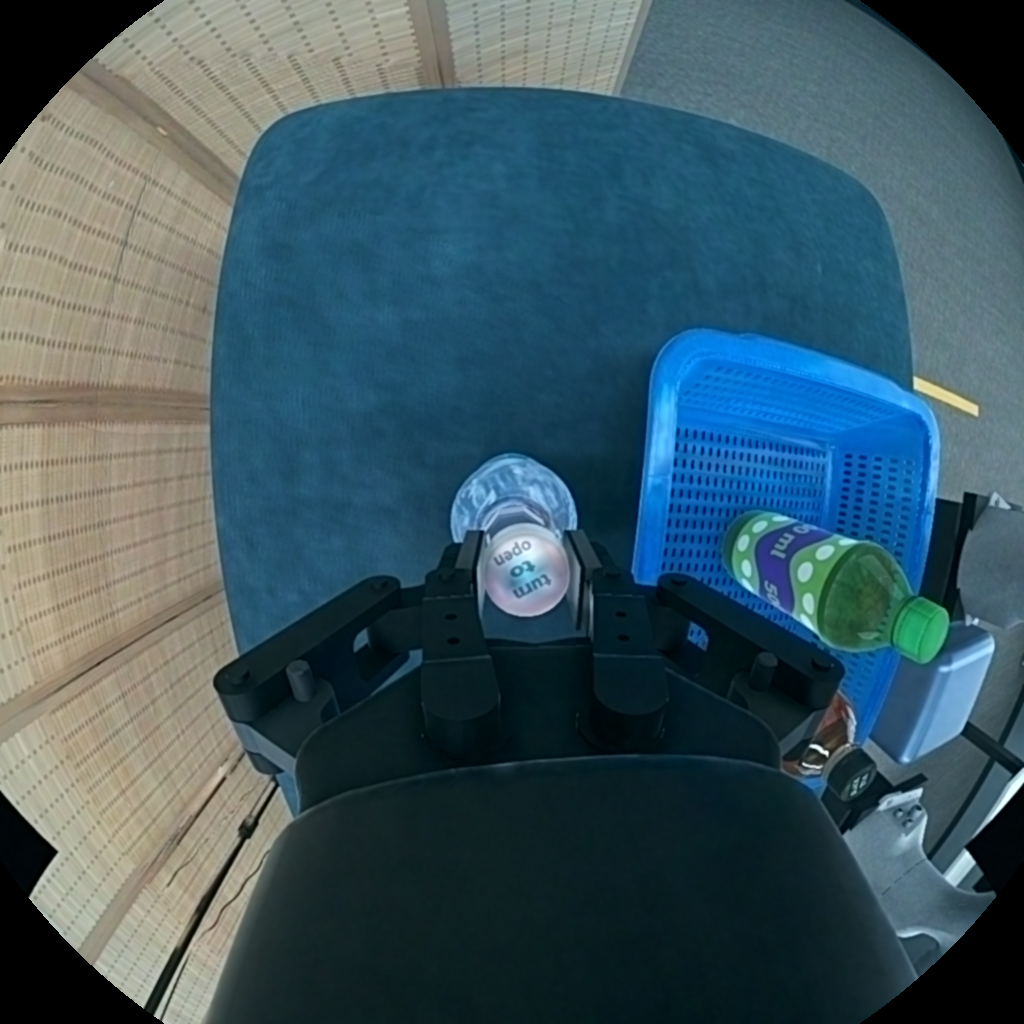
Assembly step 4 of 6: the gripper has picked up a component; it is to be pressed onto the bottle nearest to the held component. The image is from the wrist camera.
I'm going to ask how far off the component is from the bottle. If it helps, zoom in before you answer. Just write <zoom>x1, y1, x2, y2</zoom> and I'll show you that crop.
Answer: <zoom>440, 470, 620, 650</zoom>
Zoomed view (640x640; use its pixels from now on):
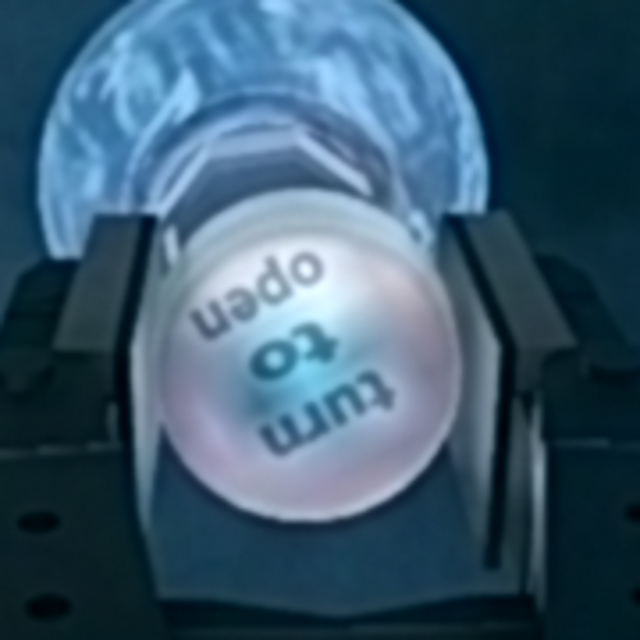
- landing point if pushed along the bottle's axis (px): (299, 322)
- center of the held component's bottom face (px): (301, 335)
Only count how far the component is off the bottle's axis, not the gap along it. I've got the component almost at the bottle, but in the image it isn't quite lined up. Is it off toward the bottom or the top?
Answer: bottom
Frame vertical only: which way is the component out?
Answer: Toward the bottom
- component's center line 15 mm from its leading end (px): (307, 374)
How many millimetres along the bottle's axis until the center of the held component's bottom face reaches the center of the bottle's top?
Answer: Can't tell exactly when looking along the axis: roughly 0 to 12 mm. A side view would settle it.
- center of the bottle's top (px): (269, 261)
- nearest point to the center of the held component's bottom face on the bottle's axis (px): (270, 272)
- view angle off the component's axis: 15°
